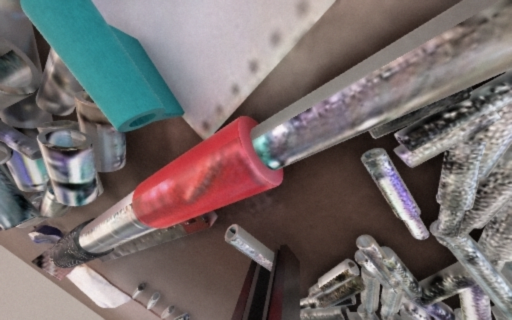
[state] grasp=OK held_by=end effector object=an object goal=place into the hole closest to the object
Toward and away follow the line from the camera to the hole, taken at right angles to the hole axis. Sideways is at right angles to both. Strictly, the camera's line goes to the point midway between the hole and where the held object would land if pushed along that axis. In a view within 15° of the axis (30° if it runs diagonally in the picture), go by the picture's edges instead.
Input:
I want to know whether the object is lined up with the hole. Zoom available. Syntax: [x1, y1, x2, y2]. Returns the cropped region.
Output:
[120, 50, 390, 320]
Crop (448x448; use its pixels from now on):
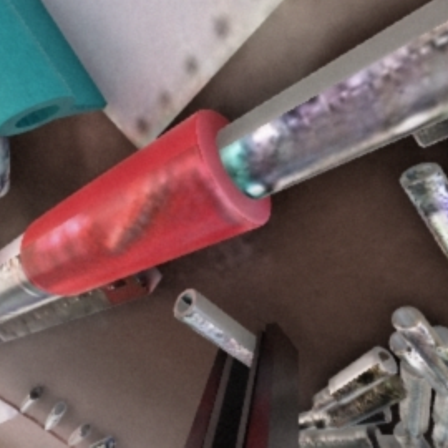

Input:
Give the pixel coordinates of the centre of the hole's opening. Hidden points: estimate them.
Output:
(38, 116)

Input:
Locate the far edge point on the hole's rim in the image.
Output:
(42, 120)

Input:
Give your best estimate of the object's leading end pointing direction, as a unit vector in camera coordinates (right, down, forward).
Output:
[-0.59, -0.67, -0.46]

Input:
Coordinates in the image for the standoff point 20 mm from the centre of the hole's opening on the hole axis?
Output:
(92, 190)

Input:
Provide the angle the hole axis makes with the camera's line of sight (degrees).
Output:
76°

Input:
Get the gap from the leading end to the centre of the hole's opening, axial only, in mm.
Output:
60 mm

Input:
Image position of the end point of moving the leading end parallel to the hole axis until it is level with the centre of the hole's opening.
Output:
(49, 113)

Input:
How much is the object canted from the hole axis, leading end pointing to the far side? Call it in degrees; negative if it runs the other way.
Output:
-10

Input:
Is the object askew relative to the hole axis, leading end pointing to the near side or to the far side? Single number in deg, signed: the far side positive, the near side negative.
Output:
-10

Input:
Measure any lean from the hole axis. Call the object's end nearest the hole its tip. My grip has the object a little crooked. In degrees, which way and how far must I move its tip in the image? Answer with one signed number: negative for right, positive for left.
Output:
-14°

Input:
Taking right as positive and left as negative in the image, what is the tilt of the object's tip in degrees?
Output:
-14°

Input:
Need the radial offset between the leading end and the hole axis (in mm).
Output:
3 mm
